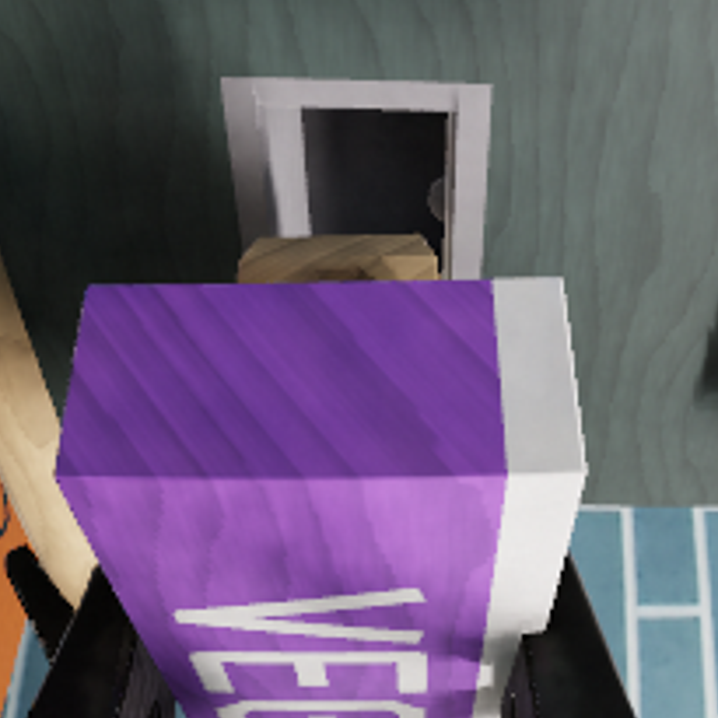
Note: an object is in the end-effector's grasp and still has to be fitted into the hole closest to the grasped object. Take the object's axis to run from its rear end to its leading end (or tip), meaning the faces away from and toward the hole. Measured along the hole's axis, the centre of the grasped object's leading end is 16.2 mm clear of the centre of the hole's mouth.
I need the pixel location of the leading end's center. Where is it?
(348, 348)

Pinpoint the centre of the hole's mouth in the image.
(361, 252)

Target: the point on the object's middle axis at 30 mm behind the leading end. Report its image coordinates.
(345, 614)

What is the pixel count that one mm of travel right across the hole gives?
8.6

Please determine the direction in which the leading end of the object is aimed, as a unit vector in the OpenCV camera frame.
[-0.01, -0.75, 0.66]

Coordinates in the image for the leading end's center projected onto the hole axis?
(348, 359)

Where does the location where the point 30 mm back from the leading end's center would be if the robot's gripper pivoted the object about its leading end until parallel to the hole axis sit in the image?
(319, 600)

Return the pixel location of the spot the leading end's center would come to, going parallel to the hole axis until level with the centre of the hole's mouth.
(360, 241)

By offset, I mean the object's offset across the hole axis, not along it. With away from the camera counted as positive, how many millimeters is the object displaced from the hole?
-1.8 mm

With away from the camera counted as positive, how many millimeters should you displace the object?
1.8 mm

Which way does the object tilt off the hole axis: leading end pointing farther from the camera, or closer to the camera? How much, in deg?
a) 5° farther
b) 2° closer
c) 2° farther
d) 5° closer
d

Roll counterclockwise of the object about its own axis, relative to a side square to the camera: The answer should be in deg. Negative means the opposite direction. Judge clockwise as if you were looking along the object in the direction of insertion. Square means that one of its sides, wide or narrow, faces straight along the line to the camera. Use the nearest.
3

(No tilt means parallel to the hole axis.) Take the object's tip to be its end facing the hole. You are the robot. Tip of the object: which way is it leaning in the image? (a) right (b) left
b

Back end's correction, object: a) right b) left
b
